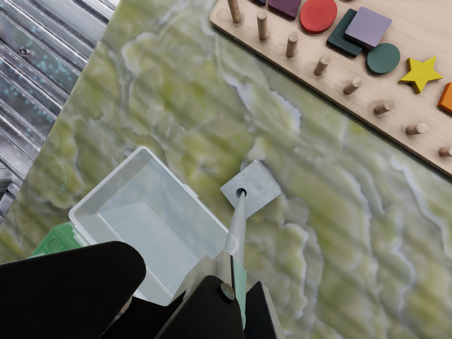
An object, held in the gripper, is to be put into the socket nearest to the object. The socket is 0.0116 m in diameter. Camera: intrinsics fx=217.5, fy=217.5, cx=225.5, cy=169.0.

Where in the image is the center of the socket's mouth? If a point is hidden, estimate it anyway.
[241, 193]
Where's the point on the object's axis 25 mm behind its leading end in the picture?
[242, 199]
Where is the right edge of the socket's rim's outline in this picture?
[246, 193]
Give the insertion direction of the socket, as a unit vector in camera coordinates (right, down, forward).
[0.20, -0.06, 0.98]
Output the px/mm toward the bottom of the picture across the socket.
1.0
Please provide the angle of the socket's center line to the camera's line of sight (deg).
12
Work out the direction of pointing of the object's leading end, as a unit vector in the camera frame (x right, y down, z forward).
[0.12, -0.19, 0.97]
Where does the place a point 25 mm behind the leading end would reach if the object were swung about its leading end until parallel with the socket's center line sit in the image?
[239, 196]
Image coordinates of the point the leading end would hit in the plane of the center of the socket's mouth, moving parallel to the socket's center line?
[244, 191]
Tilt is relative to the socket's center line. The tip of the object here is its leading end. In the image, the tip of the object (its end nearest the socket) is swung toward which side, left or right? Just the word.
left
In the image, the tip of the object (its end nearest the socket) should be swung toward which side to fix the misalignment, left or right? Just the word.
right
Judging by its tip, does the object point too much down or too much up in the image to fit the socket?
up
